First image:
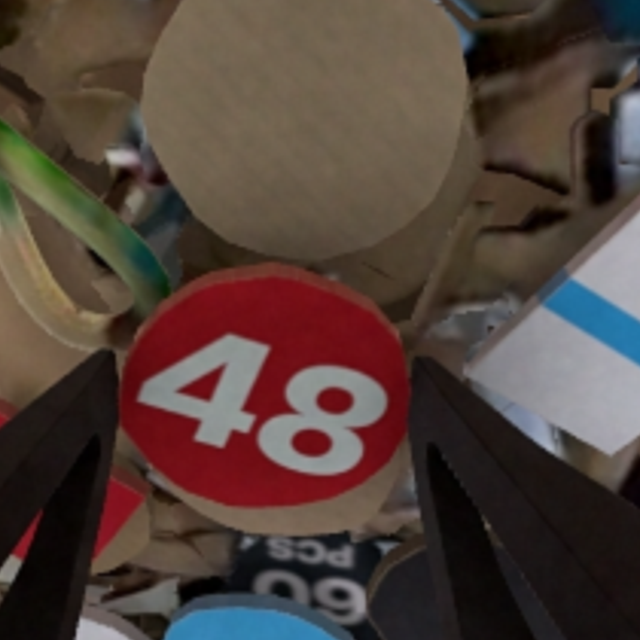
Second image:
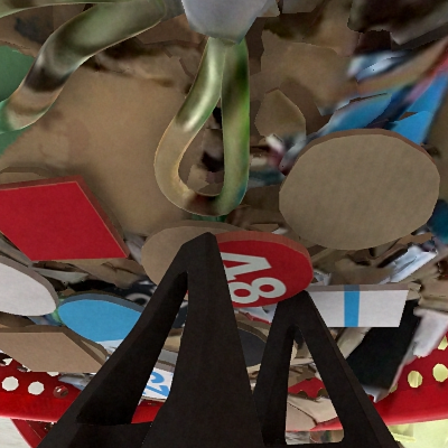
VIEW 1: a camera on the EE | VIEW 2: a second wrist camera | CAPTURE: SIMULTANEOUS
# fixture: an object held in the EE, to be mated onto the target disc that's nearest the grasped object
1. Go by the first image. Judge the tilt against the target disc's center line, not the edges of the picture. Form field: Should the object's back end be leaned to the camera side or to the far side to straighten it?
The back end should be leaned 2° to the far side.
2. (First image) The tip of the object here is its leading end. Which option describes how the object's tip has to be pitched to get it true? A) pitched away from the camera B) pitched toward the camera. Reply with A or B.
B
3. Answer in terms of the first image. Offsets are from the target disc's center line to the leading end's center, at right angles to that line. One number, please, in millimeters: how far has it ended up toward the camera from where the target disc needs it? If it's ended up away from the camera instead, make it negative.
+22 mm
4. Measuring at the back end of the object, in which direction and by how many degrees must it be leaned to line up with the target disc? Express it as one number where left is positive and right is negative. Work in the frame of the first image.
+9°
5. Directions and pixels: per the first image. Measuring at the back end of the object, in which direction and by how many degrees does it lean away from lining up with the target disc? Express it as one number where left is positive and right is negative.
-9°
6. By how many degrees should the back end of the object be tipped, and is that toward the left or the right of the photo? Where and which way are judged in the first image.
9°, toward the left.
